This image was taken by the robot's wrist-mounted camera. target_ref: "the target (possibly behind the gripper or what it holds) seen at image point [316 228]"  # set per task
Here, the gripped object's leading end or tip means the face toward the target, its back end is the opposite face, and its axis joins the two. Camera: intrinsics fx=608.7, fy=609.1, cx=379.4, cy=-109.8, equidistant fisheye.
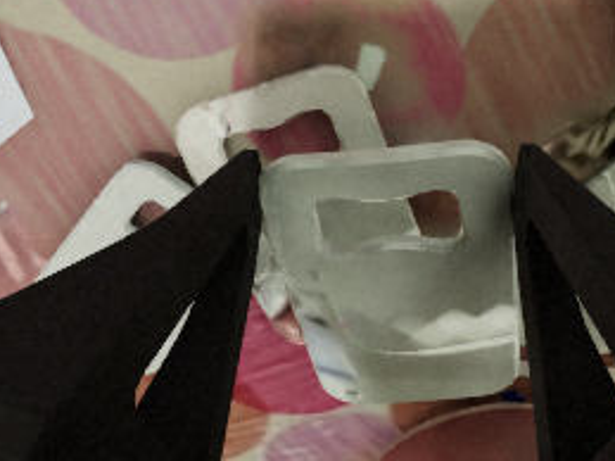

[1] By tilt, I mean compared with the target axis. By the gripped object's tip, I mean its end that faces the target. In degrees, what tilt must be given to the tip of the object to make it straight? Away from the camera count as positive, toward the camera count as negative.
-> +7°
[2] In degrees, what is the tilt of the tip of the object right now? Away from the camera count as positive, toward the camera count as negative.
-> -7°
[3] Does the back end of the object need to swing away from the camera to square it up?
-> No
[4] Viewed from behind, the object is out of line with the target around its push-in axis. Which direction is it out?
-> Clockwise
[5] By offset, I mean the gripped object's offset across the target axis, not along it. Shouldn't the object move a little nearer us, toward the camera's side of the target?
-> Yes
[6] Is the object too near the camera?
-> No
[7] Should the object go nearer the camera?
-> Yes
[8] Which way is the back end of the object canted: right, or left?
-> It's canted left.
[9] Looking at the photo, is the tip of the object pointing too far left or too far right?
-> It's pointing too far right.
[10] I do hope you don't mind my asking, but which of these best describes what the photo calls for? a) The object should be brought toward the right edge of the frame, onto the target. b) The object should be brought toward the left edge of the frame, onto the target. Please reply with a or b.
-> b
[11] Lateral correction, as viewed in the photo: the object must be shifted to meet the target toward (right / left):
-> Left
